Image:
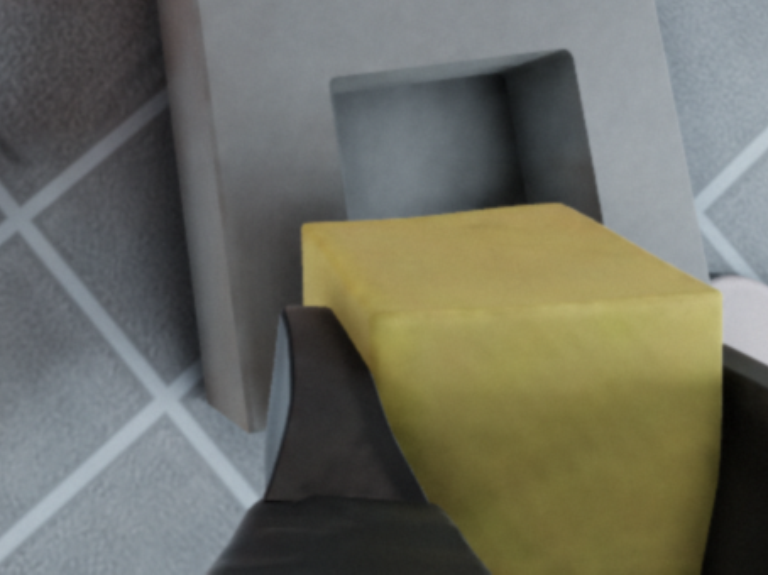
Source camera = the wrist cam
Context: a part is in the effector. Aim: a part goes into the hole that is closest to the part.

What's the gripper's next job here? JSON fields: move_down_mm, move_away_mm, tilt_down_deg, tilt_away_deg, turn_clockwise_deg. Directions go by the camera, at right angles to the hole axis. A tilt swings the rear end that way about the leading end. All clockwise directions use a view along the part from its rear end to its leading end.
{"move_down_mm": -20.3, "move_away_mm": 12.4, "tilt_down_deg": -16, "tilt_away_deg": 6, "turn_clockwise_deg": -3}
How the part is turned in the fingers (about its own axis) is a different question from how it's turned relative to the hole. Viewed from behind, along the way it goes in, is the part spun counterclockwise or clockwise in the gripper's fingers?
counterclockwise
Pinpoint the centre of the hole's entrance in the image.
[472, 192]
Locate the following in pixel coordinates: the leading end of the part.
[432, 340]
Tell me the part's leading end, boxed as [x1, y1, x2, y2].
[298, 201, 563, 475]
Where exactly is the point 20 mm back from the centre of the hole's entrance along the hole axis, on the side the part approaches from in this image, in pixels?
[543, 183]
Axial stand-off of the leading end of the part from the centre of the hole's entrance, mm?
12.9 mm
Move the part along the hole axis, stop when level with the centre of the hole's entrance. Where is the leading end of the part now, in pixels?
[395, 332]
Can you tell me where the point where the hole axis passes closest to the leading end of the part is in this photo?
[516, 187]
